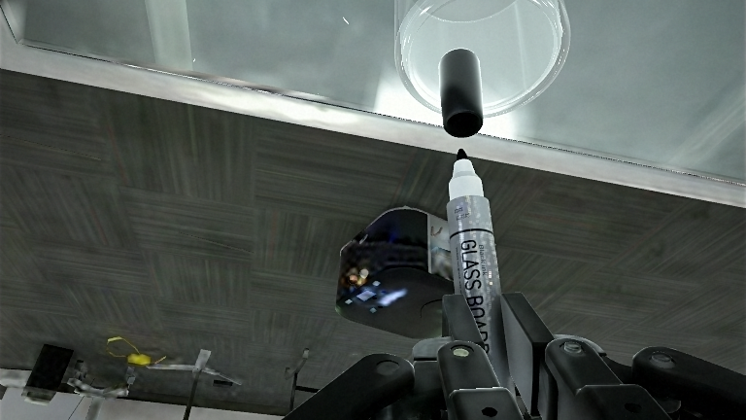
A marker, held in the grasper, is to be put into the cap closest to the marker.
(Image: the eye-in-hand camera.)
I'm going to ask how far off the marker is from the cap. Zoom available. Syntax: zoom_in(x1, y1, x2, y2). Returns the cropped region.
zoom_in(410, 90, 540, 220)
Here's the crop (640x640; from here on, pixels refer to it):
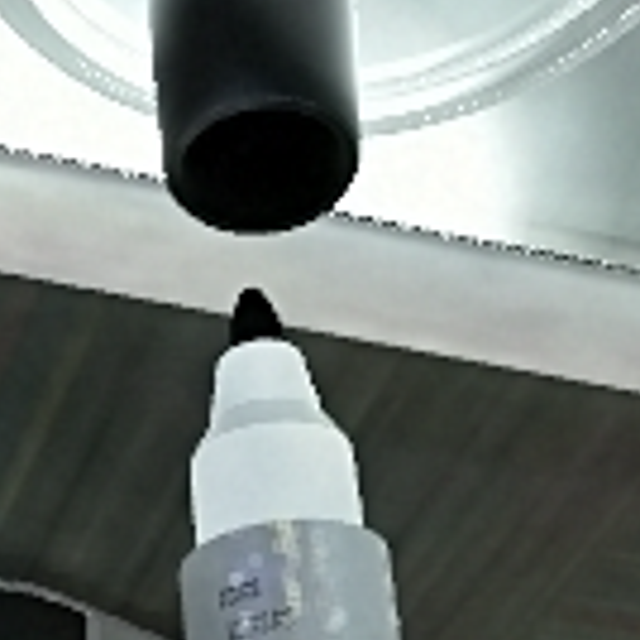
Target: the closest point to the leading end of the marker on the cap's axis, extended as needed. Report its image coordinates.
(269, 274)
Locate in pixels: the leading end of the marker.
(250, 290)
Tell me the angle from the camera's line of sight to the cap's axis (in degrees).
45 degrees
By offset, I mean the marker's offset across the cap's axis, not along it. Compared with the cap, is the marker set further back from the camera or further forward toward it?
Further back
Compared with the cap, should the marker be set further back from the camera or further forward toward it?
Further forward
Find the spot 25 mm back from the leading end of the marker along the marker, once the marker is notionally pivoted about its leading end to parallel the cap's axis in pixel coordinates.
(267, 542)
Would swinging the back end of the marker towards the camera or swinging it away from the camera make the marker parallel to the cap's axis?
towards
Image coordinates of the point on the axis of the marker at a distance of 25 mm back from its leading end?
(284, 575)
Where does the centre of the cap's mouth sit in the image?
(262, 169)
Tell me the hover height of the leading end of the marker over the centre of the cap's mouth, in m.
0.0117 m
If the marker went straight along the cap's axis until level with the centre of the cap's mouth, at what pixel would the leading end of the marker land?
(243, 185)
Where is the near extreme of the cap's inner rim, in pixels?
(258, 108)
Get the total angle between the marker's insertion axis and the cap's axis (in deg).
12 degrees
